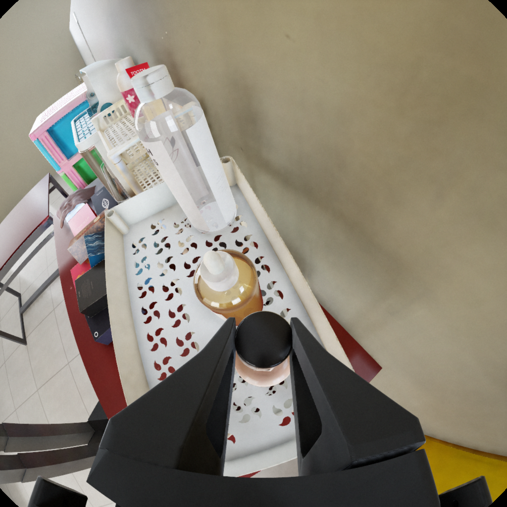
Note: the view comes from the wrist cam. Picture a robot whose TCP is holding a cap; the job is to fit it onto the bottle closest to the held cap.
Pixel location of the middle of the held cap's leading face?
(261, 345)
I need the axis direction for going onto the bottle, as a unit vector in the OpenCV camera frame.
[0.12, 0.48, 0.87]
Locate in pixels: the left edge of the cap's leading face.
(235, 345)
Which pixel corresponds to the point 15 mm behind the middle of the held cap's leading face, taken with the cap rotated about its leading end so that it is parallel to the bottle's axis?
(258, 341)
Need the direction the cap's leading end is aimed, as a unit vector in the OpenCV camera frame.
[0.02, 0.49, 0.87]
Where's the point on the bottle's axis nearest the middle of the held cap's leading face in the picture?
(260, 350)
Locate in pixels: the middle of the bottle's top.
(261, 352)
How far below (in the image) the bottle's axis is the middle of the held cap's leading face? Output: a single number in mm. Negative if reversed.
-3.0
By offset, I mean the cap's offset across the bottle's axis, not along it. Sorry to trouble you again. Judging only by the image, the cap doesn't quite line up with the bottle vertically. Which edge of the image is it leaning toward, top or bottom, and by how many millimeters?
Top, 3.0 mm
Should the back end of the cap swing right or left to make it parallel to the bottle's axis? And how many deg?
Left, 6°
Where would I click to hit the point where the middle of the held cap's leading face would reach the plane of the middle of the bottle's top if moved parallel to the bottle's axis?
(262, 346)
